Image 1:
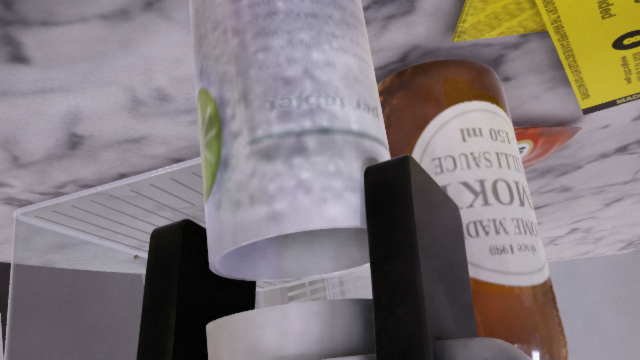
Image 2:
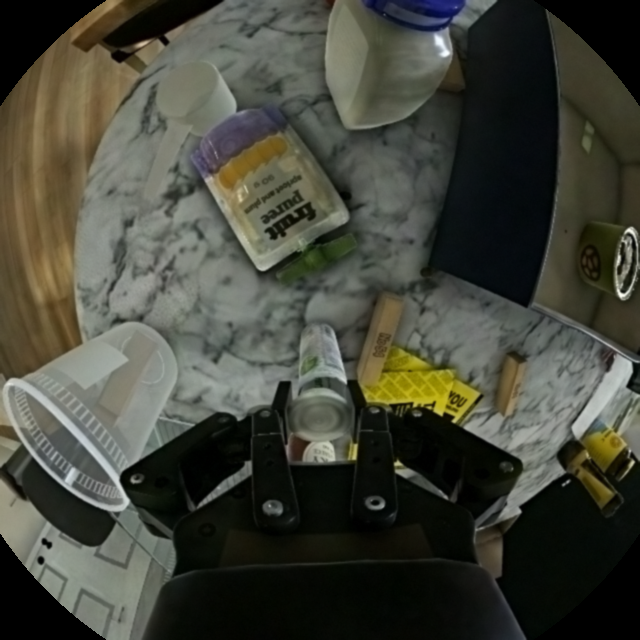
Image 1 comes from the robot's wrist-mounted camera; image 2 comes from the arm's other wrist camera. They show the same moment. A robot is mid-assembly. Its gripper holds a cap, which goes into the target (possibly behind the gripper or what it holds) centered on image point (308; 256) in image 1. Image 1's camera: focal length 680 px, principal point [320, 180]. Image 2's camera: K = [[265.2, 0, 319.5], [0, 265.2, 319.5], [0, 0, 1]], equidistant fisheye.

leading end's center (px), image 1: [298, 316]
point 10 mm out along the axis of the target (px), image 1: [316, 322]
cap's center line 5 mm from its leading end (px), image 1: [302, 350]
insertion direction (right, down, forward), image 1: [-0.13, -0.93, 0.35]
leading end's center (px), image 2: [318, 407]
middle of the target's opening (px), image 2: [324, 396]
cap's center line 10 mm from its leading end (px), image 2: [319, 419]
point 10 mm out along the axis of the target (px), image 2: [325, 407]
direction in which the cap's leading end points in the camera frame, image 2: [-0.03, -0.38, 0.93]
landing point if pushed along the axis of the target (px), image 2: [318, 398]
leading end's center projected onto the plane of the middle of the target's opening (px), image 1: [291, 261]

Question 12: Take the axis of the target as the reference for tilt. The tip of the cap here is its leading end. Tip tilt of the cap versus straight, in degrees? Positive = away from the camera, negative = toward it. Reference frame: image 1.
-2°

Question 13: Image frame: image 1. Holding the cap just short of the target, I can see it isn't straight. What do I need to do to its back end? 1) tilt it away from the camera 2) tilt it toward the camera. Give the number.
2

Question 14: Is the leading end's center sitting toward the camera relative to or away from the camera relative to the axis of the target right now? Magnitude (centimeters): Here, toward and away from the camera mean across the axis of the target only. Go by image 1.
away, 0.23 cm

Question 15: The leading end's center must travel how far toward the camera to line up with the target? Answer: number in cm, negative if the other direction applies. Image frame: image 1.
0.23
